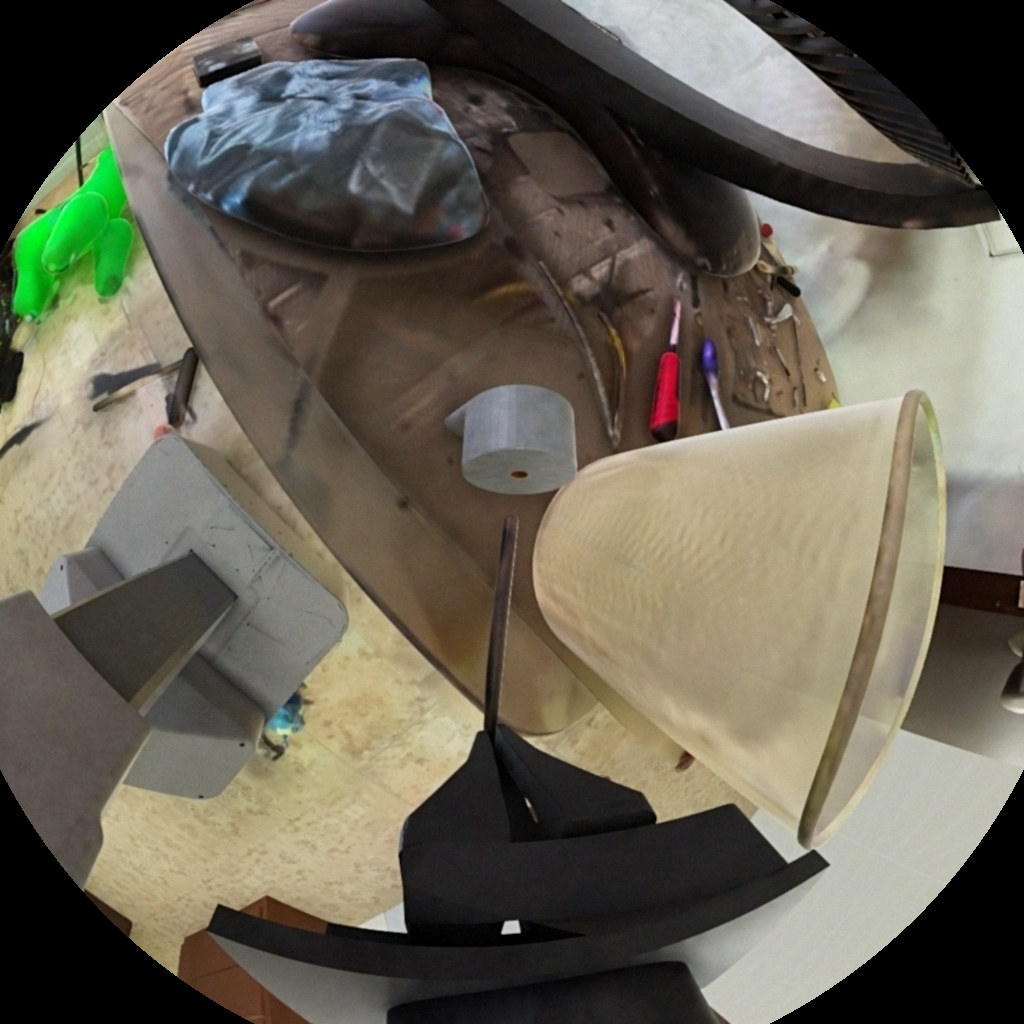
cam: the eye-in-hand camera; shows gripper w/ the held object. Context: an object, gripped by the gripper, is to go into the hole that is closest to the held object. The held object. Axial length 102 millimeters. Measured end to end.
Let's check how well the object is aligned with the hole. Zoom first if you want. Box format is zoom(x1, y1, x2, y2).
zoom(430, 440, 600, 610)
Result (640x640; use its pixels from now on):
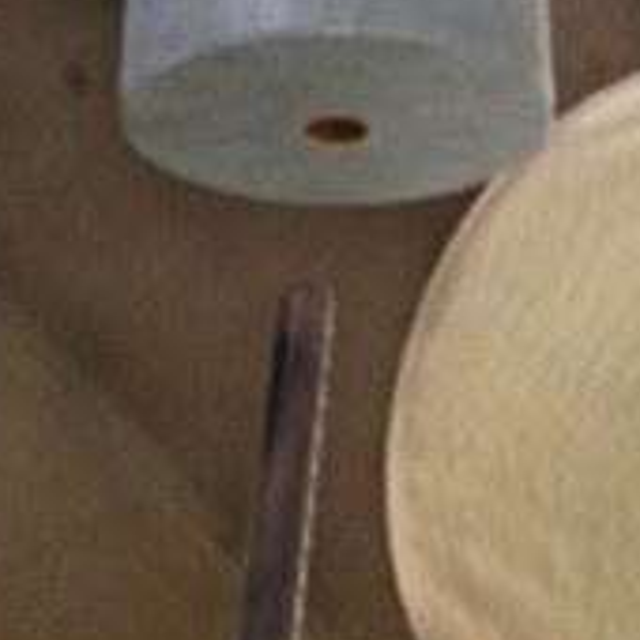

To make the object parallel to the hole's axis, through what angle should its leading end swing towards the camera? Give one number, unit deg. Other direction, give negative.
-14

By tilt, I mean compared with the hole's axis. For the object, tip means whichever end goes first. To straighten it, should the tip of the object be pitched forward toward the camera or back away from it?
The tip should be pitched back away from the camera.

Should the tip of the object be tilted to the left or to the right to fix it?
The tip should be tilted to the left.

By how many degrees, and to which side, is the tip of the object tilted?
5° to the right

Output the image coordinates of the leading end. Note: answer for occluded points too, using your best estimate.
x=307, y=276

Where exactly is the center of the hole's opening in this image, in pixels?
x=335, y=130

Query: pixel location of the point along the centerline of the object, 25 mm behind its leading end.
x=282, y=551

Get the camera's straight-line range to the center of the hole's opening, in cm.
14.2 cm

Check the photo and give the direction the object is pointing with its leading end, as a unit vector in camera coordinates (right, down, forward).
[0.09, -0.99, 0.06]

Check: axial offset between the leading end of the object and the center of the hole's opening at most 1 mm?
no

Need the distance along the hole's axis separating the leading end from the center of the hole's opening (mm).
15 mm

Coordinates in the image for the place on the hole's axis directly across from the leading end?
x=334, y=282

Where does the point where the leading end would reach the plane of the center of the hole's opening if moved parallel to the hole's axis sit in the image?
x=309, y=123
